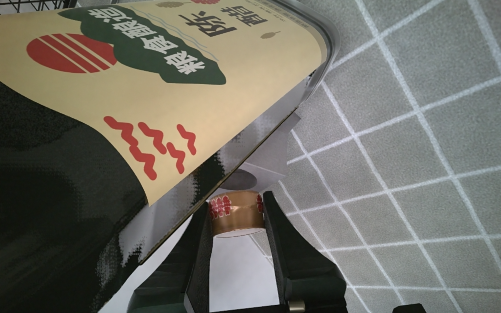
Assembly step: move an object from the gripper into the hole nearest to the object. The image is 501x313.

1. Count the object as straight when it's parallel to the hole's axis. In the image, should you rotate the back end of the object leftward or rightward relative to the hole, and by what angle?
Leftward, 14.6°

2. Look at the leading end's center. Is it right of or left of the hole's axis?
right

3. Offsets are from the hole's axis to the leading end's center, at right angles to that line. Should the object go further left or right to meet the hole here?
left

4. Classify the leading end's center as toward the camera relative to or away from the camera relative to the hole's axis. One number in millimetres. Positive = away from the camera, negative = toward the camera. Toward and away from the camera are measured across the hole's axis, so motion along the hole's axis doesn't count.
4.4

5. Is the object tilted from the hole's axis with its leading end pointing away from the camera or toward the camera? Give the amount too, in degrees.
toward, 5.5 degrees
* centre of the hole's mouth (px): (229, 179)
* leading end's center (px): (234, 197)
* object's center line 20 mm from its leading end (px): (239, 229)
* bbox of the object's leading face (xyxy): [208, 189, 260, 204]
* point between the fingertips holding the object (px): (237, 208)
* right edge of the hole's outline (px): (257, 183)
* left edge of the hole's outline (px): (202, 175)
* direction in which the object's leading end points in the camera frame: [-0.15, -0.91, 0.39]
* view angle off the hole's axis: 65.7 degrees
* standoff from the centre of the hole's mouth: 10.1 mm
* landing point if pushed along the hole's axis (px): (236, 183)
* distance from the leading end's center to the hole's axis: 6.4 mm
